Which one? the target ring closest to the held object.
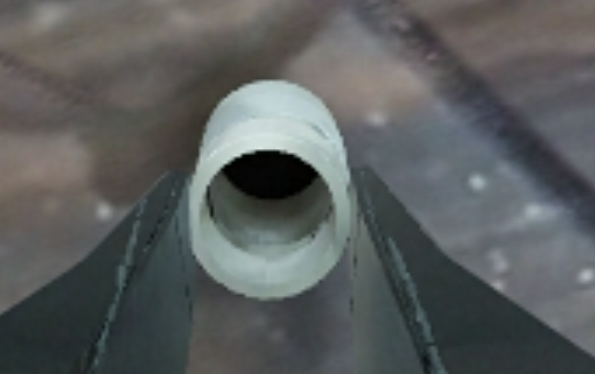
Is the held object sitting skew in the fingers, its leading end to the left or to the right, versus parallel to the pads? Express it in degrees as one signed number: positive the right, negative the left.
0

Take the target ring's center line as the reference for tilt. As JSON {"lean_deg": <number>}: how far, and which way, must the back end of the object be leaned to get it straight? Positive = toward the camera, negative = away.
{"lean_deg": -5}

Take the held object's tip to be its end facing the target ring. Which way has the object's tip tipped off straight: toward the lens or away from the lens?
Away from the lens, by 5°.

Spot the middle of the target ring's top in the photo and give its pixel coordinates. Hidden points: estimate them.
[271, 186]

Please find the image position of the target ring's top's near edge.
[274, 111]

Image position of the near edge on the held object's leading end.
[272, 116]

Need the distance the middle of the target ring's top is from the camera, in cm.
15.8 cm

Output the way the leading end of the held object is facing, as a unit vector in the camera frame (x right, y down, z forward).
[0.00, -0.04, 1.00]

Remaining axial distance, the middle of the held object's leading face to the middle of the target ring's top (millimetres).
2.0 mm

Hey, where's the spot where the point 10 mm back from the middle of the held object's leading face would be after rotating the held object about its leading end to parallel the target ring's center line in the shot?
[269, 222]

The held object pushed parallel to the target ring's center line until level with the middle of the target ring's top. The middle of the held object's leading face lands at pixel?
[270, 188]
